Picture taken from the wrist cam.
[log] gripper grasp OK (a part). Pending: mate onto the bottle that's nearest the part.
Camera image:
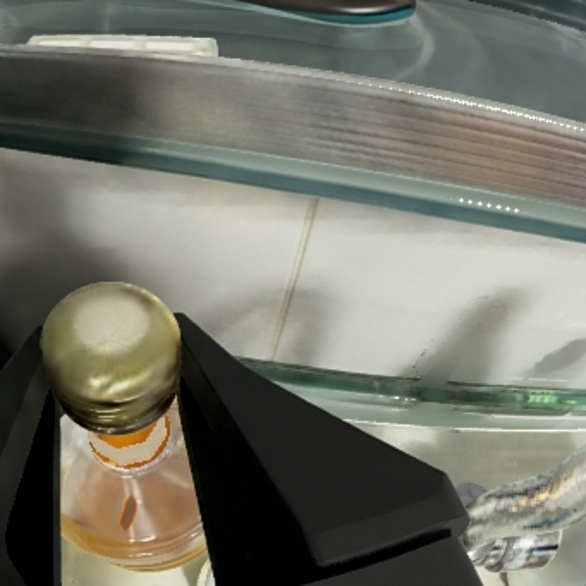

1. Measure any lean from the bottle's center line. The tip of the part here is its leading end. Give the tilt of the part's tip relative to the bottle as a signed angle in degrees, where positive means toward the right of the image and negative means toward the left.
-4°
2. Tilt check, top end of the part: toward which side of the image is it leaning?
Right
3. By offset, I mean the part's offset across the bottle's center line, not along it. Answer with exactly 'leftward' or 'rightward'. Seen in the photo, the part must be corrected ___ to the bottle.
leftward
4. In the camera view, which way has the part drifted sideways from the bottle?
To the right
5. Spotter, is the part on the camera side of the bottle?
Yes
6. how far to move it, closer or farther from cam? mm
farther, 2.6 mm
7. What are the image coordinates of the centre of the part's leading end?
x=115, y=375
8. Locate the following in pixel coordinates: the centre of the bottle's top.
x=123, y=414
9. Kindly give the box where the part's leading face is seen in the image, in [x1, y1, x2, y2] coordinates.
[52, 319, 179, 435]
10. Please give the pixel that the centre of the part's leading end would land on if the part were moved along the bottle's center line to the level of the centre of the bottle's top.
x=130, y=420
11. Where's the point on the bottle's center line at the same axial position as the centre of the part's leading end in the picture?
x=107, y=366
